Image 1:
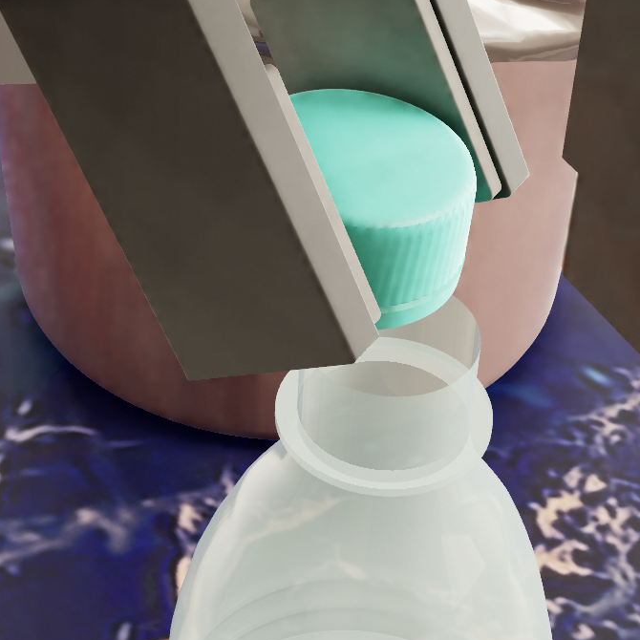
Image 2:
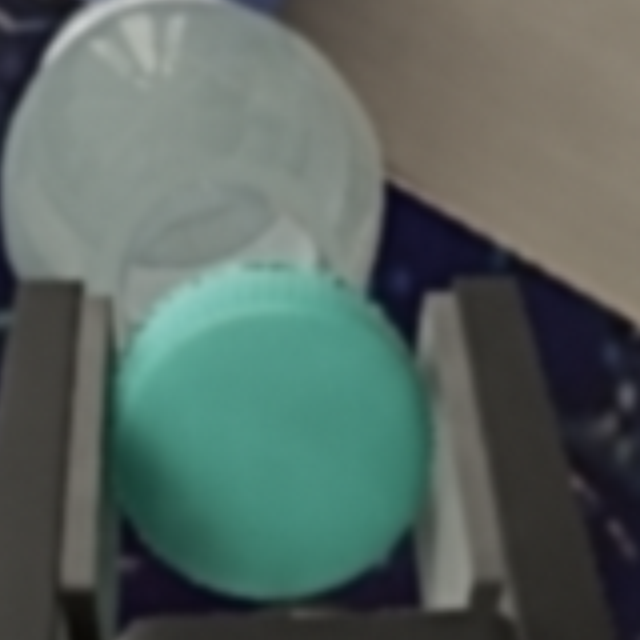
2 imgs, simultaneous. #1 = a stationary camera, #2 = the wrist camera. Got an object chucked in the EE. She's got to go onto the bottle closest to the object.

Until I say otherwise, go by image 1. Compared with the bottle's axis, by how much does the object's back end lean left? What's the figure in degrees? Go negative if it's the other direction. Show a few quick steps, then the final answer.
Leading end at (341, 251)
10 mm back along its center line: (351, 193)
If it were straight, that would be at (344, 194)
The difference has a component of 6.5 px right
At about 7.44 px/mm, that's 6.5 / 7.44 = 0.9 mm
Its back end leans asin(0.9 / 10) = 5° that way, so its leading end points left
So: -5
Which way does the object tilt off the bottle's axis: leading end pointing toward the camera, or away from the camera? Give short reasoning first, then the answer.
If it were straight, the object would be seen about 50° from end-on
It's seen about 53° from end-on
Its back end leans 53 - 50 = 3° away from the camera, so its leading end points toward the camera
So: Toward
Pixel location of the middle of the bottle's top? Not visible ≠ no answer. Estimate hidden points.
(384, 407)
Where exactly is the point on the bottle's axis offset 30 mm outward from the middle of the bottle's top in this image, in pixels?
(398, 250)
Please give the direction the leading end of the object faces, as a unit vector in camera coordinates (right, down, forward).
[-0.14, 0.75, 0.65]
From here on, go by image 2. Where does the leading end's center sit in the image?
(266, 409)
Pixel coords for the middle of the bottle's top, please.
(221, 281)
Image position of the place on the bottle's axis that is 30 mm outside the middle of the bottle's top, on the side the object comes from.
(244, 350)
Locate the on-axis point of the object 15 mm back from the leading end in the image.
(272, 450)
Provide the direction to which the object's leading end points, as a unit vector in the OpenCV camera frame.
[-0.09, 0.01, 1.00]
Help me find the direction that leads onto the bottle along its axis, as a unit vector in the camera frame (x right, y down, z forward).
[-0.16, -0.05, 0.99]
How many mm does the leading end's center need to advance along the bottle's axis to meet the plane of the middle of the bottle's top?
28.0 mm
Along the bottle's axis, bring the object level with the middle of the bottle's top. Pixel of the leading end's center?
(241, 338)
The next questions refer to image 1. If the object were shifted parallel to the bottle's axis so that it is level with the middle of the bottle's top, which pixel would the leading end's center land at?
(331, 398)
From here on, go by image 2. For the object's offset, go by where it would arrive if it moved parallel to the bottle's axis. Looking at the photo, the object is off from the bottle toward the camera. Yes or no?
No
